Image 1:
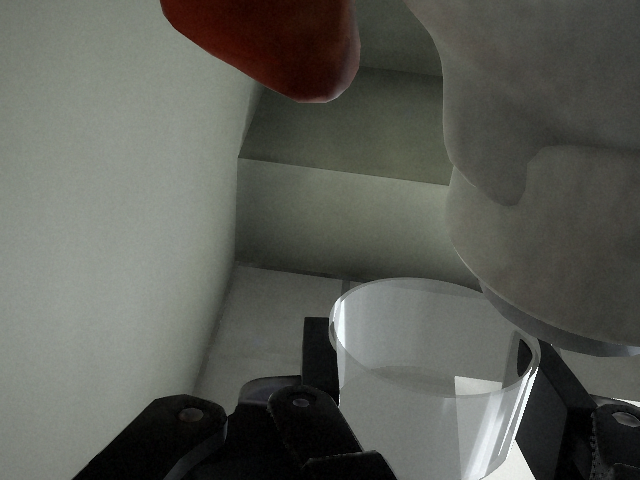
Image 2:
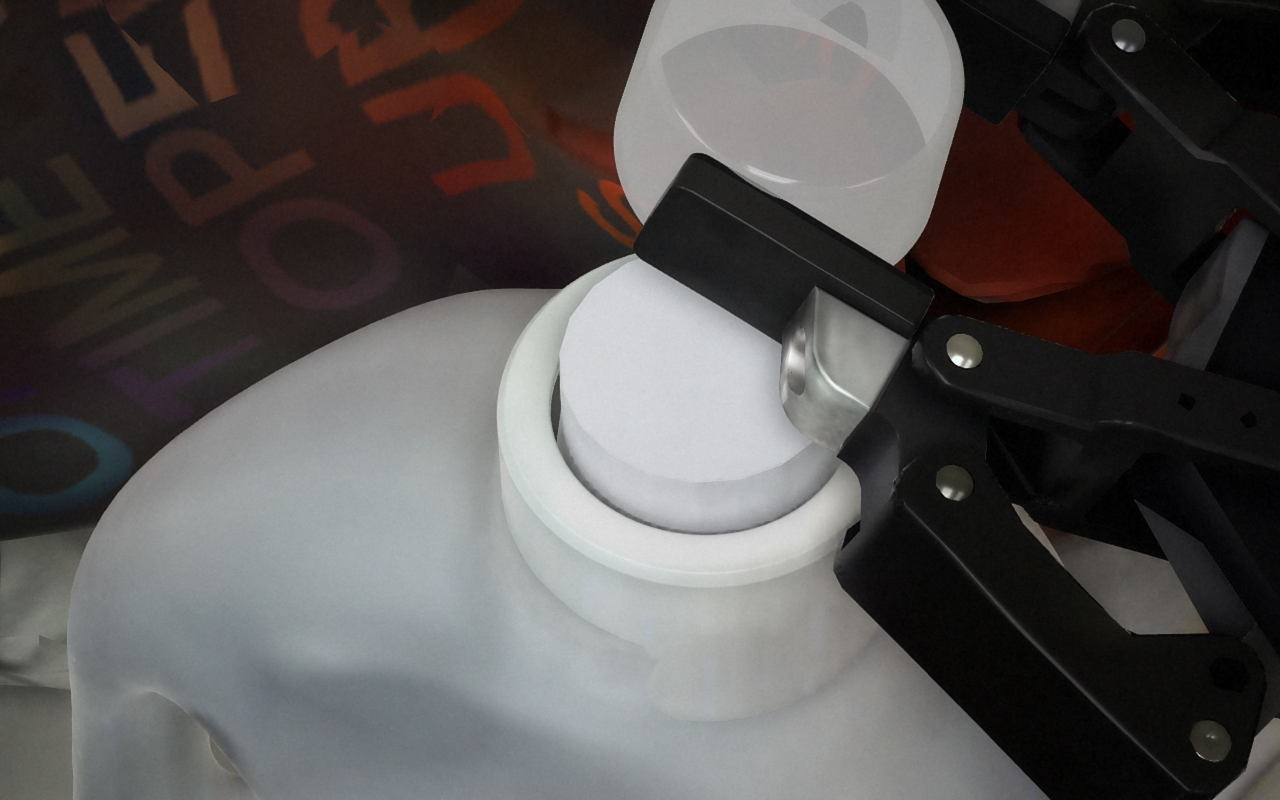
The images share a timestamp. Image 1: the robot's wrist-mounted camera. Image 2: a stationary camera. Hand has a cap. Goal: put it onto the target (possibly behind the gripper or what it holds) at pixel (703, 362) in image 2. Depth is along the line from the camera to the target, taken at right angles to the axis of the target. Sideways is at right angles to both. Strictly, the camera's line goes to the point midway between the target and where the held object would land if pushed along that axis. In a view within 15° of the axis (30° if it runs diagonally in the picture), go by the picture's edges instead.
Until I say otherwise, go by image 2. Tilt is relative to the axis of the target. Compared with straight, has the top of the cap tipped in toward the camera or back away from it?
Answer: It has tipped 5 degrees in toward the camera.
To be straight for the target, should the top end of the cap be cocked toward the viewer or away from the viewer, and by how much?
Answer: Away from the viewer, 5°
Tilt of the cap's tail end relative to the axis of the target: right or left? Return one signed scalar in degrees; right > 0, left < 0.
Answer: +9
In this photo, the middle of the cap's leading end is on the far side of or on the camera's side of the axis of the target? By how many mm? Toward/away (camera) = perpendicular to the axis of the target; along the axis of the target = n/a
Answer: 24 mm to the far side
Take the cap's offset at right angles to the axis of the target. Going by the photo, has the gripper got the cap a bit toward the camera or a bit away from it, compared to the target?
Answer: A bit away from the camera, 24 mm.
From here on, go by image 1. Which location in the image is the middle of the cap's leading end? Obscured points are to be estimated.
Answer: (433, 329)
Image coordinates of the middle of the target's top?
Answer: (572, 286)
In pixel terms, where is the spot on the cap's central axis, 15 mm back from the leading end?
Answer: (423, 384)
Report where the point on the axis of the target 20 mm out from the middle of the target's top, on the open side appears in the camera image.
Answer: (545, 354)
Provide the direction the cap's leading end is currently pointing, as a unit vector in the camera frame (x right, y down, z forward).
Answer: [0.08, -0.89, -0.45]
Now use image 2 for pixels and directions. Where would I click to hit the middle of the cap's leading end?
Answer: (775, 156)
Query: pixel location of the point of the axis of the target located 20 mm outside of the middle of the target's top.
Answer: (705, 278)
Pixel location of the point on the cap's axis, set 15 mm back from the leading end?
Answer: (794, 99)
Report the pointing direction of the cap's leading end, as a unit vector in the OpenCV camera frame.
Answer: [-0.15, 0.48, 0.86]
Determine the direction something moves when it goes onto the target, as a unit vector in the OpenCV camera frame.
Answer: [0.00, 0.56, 0.83]
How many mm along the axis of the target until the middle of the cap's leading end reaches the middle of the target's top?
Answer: 16 mm
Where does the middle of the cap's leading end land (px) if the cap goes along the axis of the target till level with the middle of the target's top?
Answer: (773, 223)
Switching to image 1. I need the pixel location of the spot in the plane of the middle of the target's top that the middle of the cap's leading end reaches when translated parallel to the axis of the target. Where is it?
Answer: (447, 273)
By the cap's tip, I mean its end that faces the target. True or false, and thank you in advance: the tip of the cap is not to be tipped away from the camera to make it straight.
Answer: True
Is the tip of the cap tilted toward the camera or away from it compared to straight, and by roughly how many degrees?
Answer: Away from the camera, 9°
